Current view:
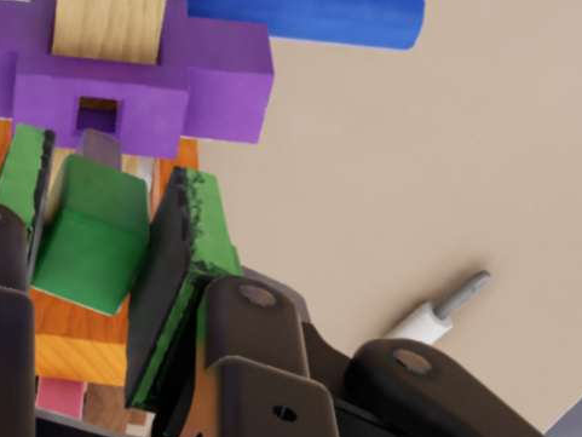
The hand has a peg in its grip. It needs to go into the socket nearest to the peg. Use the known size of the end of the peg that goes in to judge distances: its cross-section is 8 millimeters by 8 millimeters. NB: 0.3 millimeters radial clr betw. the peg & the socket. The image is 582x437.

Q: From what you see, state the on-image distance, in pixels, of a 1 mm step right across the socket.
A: 4.8

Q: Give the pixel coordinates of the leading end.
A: (97, 142)

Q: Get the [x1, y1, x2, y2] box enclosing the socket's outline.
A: [73, 97, 121, 138]

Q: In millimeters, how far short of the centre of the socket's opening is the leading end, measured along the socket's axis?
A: 8.3 mm

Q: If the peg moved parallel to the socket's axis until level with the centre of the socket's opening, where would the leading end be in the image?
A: (99, 119)

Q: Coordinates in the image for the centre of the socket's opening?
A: (97, 117)

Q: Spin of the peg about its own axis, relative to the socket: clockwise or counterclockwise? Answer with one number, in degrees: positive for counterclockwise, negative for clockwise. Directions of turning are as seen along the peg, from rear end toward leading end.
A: -16

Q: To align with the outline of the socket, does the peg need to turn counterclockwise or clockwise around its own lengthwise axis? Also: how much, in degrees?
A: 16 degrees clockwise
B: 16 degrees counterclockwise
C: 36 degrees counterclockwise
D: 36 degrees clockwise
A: B

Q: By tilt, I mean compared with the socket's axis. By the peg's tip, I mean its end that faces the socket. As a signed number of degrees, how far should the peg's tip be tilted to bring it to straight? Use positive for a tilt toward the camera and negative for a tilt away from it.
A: +14°

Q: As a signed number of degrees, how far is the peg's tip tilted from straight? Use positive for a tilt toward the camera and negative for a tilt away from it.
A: -14°
